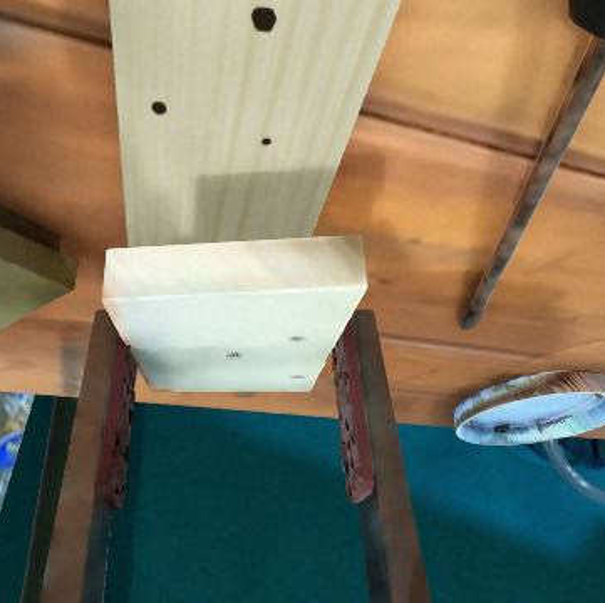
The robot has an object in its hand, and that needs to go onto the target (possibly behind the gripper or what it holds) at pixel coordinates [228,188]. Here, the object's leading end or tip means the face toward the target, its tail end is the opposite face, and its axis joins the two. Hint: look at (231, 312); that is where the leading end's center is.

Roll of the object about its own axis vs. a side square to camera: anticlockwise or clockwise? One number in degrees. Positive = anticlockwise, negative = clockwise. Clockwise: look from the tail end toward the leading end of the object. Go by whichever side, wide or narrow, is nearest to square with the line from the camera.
0
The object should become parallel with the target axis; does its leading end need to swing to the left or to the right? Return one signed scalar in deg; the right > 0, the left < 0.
-1
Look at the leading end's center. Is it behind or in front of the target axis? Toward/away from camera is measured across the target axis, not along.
behind
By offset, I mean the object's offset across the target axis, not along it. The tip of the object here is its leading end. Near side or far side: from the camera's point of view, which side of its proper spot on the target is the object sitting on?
Far side
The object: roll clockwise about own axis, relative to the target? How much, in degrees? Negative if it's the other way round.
-6
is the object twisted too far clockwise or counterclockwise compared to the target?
counterclockwise
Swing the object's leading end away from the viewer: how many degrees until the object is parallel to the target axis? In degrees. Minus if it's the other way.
8
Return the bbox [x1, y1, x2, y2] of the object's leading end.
[112, 236, 358, 357]
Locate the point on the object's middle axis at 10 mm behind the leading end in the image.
(231, 350)
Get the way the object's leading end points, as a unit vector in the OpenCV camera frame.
[-0.03, -0.92, 0.39]
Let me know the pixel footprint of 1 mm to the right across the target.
3.6
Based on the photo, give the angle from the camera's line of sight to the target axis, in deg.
47°
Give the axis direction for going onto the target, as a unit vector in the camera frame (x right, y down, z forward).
[-0.04, -0.85, 0.52]
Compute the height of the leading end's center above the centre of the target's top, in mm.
38.6 mm
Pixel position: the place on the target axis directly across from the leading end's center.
(229, 305)
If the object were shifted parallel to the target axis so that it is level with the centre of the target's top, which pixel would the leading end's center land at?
(229, 196)
